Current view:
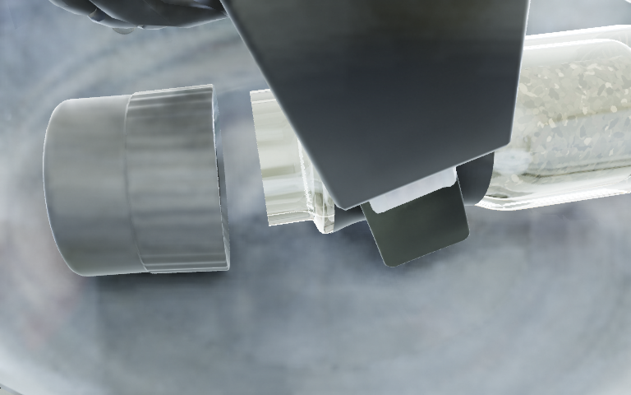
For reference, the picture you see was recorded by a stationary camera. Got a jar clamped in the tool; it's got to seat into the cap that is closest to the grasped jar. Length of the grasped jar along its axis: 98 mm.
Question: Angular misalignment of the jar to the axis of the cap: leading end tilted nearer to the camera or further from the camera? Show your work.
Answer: If it were straight, the jar would be seen about 92° from end-on
It's seen about 90° from end-on
Its rear end leans 92 - 90 = 2° nearer to the camera, so its leading end points further from the camera
=> Further
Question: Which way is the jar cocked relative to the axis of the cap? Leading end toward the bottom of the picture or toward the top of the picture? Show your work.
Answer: Leading end at (259, 159)
50 mm back along its center line: (454, 133)
If it were straight, that would be at (452, 146)
The difference has a component of 12.5 px toward the top of the picture
At about 3.91 px/mm, that's 12.5 / 3.91 = 3.2 mm
Its rear end leans asin(3.2 / 50) = 4° that way, so its leading end points toward the bottom of the picture
=> Down
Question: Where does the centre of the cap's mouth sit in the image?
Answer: (221, 177)
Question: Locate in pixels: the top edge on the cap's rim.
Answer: (215, 96)
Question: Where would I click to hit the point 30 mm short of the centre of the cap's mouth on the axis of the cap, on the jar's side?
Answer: (343, 168)
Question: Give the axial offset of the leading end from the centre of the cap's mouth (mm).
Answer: 9.4
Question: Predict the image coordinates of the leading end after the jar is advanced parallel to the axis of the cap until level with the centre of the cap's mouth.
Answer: (220, 162)
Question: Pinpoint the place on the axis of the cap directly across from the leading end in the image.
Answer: (260, 174)
